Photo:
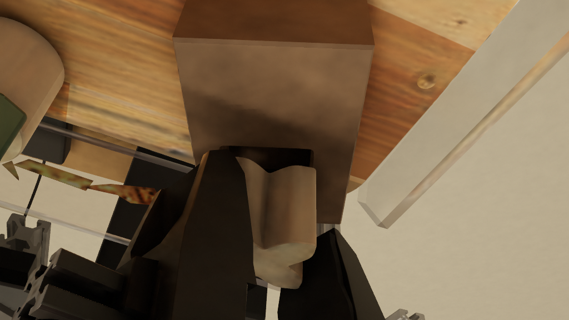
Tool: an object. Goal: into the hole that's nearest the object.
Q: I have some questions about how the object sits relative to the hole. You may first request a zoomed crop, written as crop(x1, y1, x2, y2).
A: crop(150, 80, 370, 300)
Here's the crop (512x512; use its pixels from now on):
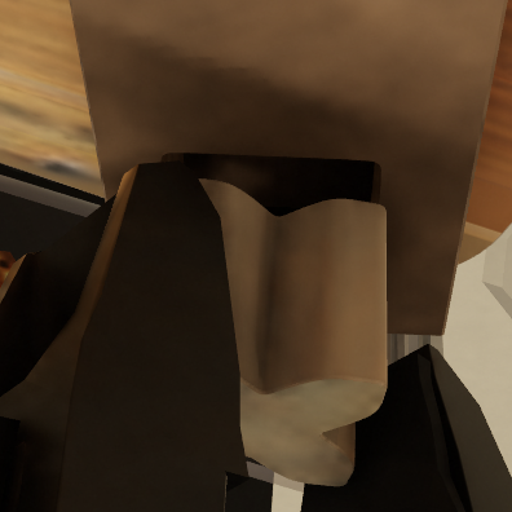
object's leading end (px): [269, 251]
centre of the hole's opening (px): [271, 227]
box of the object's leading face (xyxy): [162, 172, 389, 318]
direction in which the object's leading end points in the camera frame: [0.04, -0.74, 0.67]
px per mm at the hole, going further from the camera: 5.3
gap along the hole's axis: 2.2 mm
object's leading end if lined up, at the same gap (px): [270, 240]
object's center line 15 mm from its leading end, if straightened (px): [260, 351]
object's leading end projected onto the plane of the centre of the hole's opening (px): [270, 238]

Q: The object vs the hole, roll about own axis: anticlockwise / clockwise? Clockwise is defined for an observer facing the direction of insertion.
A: clockwise

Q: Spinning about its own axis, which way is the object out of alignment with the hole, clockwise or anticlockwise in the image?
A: It's out clockwise.

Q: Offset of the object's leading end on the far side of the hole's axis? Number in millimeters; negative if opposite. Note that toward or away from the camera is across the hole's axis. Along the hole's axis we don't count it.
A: 2.1

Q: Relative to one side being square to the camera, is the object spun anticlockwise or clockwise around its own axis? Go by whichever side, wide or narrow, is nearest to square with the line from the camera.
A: clockwise
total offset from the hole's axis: 2.1 mm
